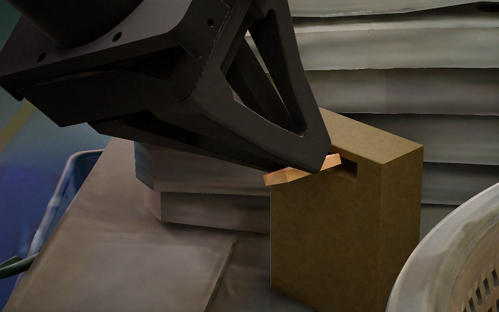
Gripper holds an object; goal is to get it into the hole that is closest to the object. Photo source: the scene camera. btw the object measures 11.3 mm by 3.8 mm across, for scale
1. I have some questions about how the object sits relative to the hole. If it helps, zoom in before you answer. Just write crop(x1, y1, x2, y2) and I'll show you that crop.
crop(230, 100, 360, 230)
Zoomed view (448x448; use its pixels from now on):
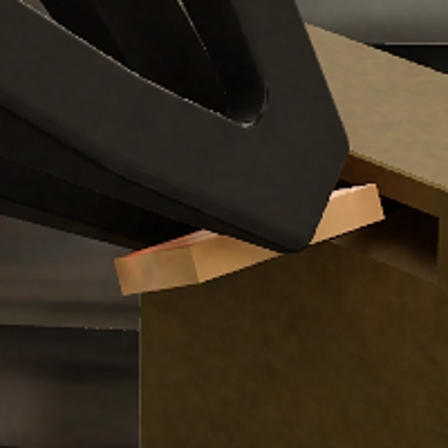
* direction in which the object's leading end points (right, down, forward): [0.70, -0.22, 0.68]
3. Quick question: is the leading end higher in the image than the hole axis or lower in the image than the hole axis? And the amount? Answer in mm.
higher, 4 mm
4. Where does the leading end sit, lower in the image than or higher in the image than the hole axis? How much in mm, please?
higher, 4 mm
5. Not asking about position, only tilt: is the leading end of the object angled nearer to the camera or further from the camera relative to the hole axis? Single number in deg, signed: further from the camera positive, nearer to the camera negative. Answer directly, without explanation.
3
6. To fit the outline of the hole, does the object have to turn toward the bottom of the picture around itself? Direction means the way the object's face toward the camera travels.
yes
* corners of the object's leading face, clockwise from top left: (299, 197), (375, 183), (384, 218), (307, 231)
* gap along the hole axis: 3 mm
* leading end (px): (341, 207)
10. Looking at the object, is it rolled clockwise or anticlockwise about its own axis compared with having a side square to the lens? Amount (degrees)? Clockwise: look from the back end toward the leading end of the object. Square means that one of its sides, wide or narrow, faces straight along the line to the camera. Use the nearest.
clockwise, 7 degrees
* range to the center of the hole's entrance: 54.3 cm
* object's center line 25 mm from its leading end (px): (178, 263)
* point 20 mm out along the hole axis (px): (252, 287)
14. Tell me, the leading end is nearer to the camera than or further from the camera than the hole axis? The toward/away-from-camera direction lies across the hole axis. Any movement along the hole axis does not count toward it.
further
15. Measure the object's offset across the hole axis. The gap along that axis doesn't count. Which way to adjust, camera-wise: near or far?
Near.
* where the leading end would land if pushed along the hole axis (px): (360, 199)
